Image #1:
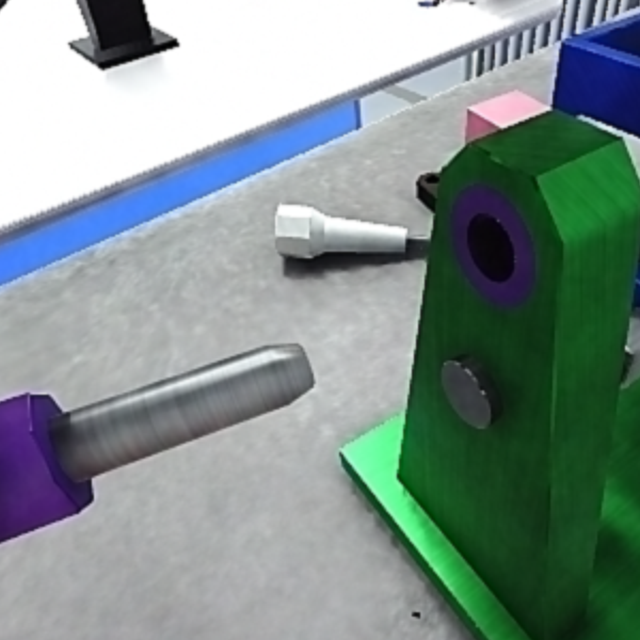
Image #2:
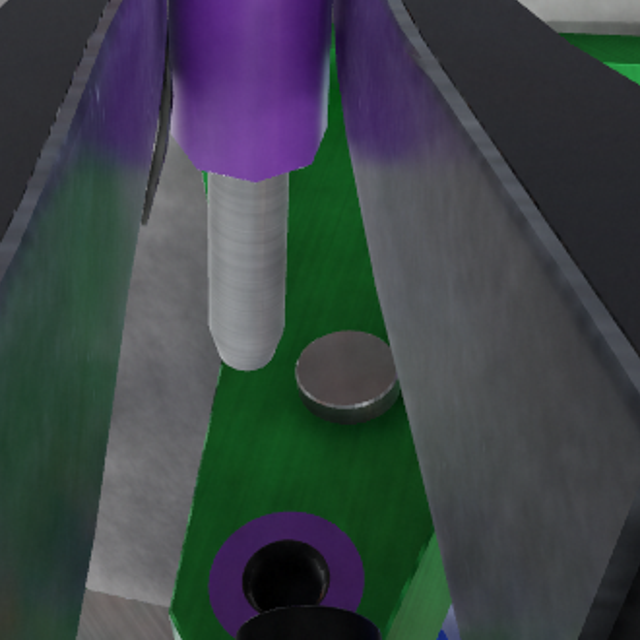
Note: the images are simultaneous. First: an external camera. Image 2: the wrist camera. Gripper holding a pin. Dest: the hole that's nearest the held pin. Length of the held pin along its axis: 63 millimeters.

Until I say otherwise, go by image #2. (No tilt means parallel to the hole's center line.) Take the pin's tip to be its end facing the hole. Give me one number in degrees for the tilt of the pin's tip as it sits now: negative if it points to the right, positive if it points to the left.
+9°
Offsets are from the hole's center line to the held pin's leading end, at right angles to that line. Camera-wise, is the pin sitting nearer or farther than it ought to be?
farther
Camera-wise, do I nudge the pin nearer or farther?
nearer
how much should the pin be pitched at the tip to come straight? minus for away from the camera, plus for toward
+6°
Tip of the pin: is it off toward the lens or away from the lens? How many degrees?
Away from the lens, 6°
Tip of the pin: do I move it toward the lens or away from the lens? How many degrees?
Toward the lens, 6°
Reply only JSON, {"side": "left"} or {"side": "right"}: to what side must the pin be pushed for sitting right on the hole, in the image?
{"side": "left"}
